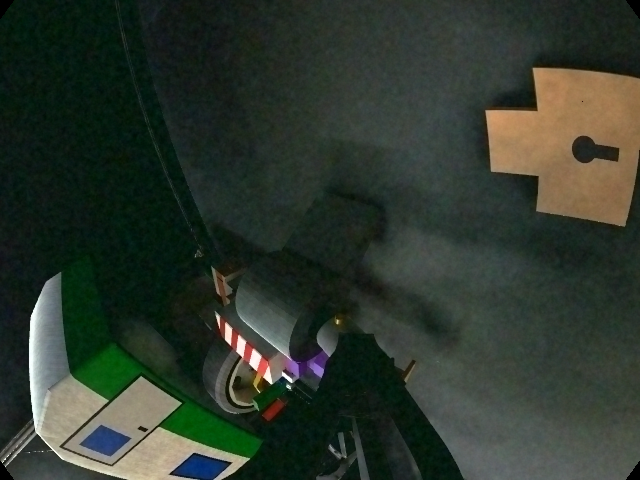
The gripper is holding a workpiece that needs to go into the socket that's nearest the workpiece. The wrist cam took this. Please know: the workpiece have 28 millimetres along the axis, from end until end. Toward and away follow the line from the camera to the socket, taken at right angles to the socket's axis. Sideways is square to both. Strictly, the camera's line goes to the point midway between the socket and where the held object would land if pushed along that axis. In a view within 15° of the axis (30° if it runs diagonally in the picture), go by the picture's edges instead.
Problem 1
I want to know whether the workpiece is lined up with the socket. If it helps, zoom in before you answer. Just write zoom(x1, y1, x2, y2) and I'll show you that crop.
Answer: zoom(280, 270, 380, 370)
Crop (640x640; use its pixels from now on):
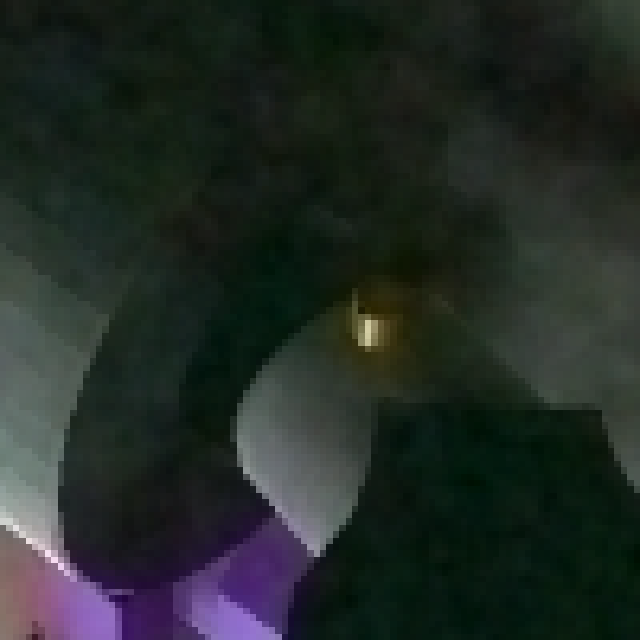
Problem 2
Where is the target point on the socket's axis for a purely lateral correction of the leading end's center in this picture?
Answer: (332, 378)
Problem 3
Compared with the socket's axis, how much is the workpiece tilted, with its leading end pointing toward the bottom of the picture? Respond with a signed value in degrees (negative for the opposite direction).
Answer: -15
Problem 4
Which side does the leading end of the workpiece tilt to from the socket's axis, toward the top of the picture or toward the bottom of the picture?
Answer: Up
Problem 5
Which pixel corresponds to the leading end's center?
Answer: (334, 375)
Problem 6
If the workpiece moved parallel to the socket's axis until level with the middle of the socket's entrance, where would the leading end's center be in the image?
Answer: (274, 338)
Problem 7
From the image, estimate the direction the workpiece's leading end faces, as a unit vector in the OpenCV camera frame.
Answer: [-0.56, -0.46, 0.69]
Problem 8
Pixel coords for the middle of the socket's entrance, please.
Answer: (273, 342)
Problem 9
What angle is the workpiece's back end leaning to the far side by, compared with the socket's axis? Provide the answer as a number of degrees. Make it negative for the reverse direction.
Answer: -6
